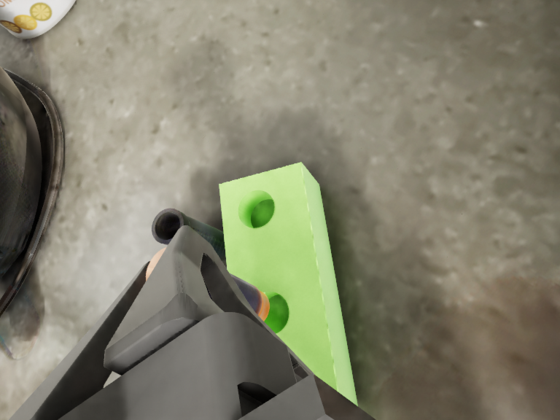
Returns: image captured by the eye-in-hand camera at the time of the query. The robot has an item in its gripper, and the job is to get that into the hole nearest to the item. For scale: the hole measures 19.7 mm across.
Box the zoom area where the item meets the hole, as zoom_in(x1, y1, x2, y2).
zoom_in(190, 250, 310, 370)
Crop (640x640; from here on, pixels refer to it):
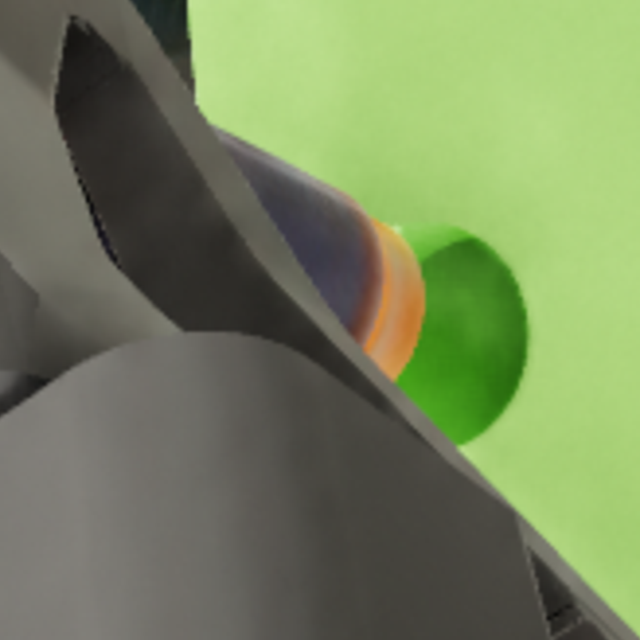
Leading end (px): (341, 315)
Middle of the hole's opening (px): (420, 336)
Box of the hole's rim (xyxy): [315, 221, 529, 455]
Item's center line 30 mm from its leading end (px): (119, 218)
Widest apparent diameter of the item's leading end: 205 px
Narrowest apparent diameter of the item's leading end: 162 px
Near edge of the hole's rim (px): (528, 350)
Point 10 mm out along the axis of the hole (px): (378, 331)
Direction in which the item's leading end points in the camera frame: [0.49, 0.41, 0.77]
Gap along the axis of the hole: 13.0 mm
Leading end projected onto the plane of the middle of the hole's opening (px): (398, 323)
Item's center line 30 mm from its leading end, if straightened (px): (177, 293)
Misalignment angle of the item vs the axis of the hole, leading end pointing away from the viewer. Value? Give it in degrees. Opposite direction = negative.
-12
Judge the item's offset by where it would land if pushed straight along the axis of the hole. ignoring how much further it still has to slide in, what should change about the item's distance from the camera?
make it closer
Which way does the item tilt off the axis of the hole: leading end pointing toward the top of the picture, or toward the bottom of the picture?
Down
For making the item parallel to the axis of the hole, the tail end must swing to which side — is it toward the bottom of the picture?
Yes
